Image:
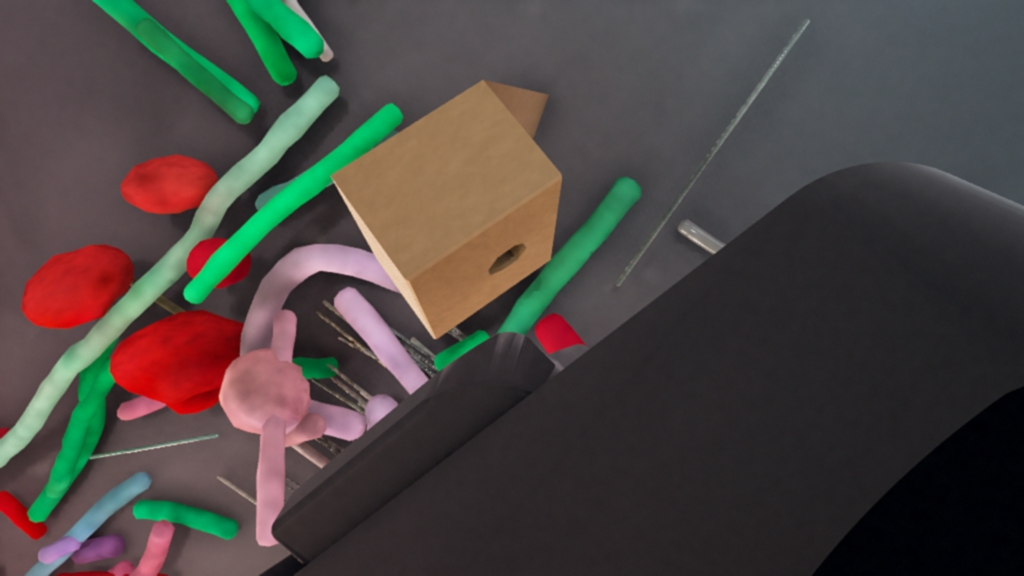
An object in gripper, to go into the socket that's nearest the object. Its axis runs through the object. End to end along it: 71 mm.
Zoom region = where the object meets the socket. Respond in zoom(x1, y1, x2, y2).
zoom(430, 200, 600, 370)
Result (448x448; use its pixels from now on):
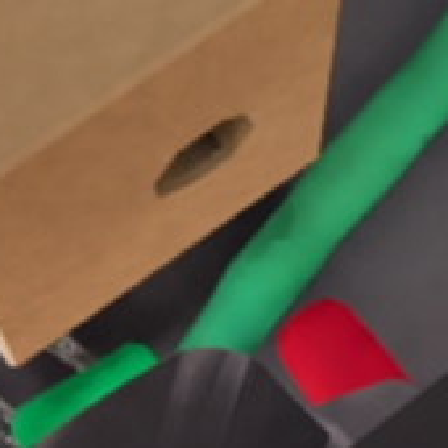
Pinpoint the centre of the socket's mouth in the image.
(204,155)
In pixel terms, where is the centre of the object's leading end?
(299,314)
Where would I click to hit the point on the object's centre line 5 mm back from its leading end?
(340,372)
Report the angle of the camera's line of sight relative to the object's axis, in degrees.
74°
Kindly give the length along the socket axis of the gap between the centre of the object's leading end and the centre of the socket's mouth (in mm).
14.4 mm
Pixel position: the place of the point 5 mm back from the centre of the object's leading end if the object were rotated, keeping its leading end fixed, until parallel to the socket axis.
(343,371)
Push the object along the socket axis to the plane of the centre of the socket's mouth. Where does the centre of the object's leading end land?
(176,154)
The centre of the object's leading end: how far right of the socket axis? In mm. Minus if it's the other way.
-1.5
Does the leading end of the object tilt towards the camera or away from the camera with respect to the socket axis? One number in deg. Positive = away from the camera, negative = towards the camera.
+6
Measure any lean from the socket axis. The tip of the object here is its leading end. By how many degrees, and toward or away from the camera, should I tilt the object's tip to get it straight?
6 degrees, toward the camera.
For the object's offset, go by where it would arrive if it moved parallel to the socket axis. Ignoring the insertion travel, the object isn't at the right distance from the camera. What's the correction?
Move it farther from the camera.
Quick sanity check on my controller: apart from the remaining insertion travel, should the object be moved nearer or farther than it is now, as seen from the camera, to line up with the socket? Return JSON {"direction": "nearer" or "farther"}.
{"direction": "farther"}
